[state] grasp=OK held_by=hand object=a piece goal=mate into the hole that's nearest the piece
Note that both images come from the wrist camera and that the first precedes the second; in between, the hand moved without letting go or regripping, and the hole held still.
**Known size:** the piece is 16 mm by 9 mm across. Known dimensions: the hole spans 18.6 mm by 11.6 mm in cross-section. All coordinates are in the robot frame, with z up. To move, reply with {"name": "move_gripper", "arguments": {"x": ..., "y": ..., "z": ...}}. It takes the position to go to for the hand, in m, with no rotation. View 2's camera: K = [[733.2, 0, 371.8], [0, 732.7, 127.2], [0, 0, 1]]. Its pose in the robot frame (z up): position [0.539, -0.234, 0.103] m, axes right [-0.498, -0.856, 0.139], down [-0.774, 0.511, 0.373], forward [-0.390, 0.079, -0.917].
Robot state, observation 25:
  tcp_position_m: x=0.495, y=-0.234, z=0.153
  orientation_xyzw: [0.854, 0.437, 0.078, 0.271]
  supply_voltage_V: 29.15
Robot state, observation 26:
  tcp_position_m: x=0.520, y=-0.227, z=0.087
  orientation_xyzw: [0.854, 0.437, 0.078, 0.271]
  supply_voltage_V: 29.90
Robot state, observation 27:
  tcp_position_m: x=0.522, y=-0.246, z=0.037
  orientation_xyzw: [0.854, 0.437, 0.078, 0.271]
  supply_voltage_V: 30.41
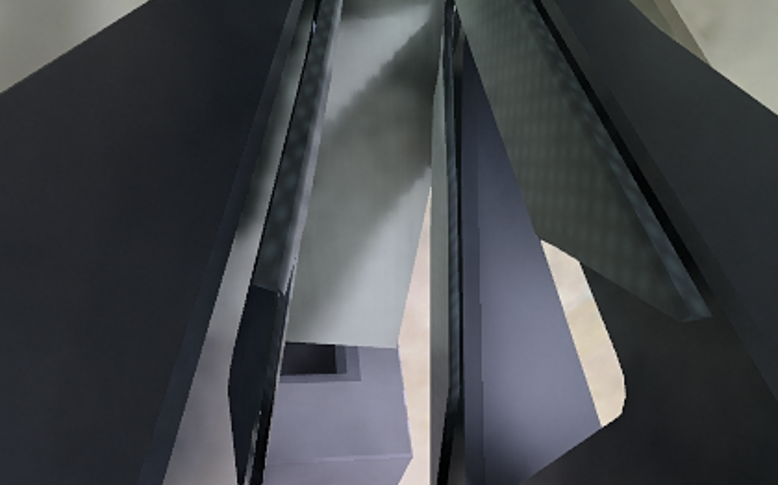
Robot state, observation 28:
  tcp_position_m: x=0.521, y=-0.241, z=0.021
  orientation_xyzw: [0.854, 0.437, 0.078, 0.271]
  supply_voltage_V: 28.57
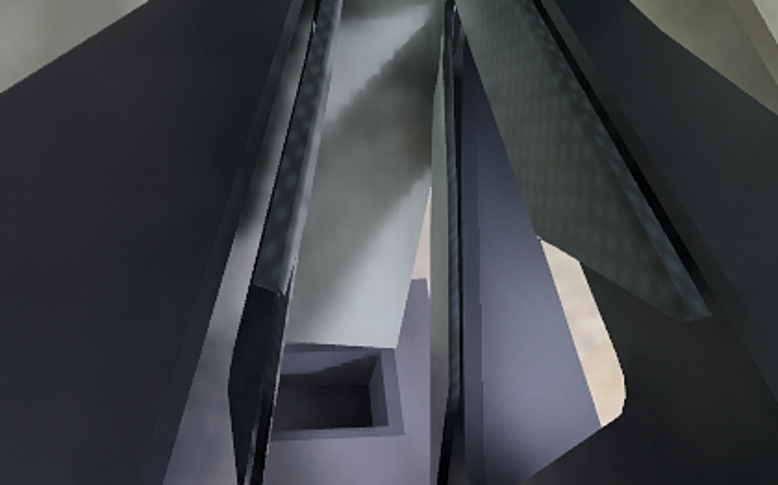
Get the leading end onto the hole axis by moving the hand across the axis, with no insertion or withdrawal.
{"name": "move_gripper", "arguments": {"x": 0.520, "y": -0.238, "z": 0.027}}
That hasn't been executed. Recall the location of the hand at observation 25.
x=0.495, y=-0.234, z=0.153
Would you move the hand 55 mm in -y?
{"name": "move_gripper", "arguments": {"x": 0.521, "y": -0.296, "z": 0.021}}
